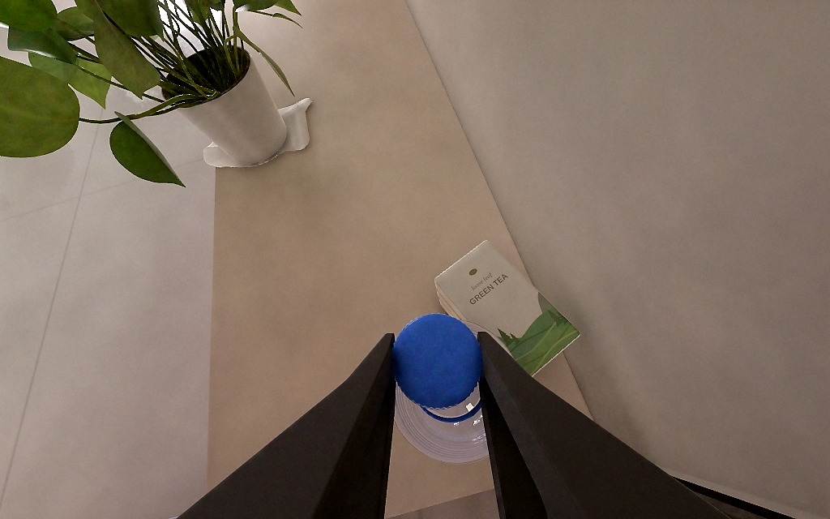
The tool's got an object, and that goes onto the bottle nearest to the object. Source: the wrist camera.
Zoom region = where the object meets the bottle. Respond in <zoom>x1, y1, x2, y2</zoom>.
<zoom>340, 280, 520, 460</zoom>
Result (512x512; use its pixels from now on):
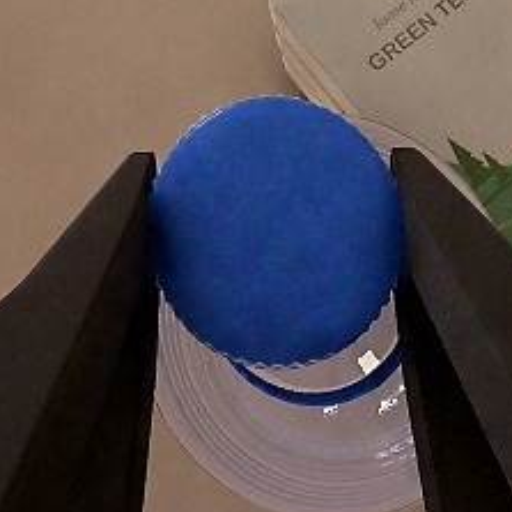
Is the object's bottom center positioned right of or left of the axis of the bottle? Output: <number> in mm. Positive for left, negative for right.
3.6
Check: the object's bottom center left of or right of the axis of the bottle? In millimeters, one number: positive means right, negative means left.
-3.6
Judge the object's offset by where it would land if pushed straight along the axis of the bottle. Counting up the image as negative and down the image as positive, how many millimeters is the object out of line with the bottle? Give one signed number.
-4.6 mm
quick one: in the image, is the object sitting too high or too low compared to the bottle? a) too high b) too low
a
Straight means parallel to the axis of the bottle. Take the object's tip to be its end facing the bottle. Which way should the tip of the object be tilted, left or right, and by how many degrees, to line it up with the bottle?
Right, 5 degrees
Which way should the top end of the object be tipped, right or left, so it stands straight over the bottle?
It should be tipped left.
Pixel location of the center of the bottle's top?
[307, 278]
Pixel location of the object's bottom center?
[273, 234]
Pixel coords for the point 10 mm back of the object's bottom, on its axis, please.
[274, 225]
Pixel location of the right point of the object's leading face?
[396, 233]
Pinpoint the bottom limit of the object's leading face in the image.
[277, 369]
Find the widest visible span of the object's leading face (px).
257 px
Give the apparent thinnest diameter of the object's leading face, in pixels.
243 px
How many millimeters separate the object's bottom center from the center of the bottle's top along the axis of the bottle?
Unclear from nearly end-on: roughly 0 to 11 mm. A look from the side would help.
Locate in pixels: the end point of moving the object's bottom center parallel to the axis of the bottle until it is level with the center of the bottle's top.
[278, 241]
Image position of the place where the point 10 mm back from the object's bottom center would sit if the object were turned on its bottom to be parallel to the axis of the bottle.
[266, 223]
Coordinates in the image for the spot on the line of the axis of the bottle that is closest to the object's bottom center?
[304, 274]
